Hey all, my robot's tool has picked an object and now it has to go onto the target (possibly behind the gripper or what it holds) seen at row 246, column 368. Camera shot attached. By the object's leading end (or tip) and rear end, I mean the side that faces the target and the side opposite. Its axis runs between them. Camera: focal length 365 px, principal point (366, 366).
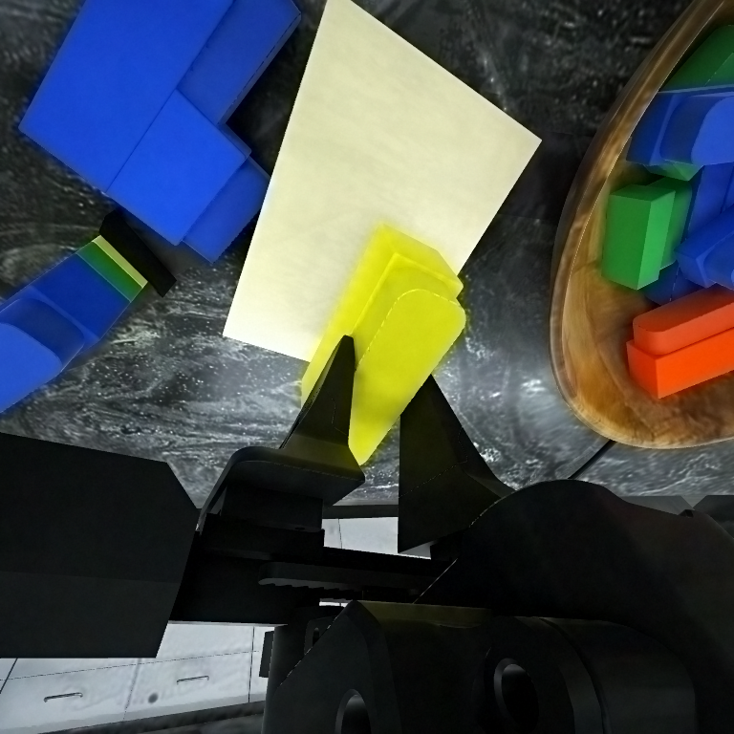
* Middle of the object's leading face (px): (363, 321)
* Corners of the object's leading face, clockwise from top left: (380, 221), (439, 251), (351, 394), (301, 379)
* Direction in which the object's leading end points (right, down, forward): [-0.11, -0.60, 0.79]
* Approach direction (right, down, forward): [-0.16, -0.58, 0.80]
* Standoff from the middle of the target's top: 25 mm
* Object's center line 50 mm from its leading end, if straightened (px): (382, 380)
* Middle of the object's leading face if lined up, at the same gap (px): (376, 264)
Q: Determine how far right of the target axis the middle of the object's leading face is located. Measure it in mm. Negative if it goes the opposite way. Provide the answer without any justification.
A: -16
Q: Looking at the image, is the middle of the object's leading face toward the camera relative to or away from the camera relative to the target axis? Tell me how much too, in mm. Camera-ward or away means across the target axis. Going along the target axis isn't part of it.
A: Away, 27 mm
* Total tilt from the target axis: 3°
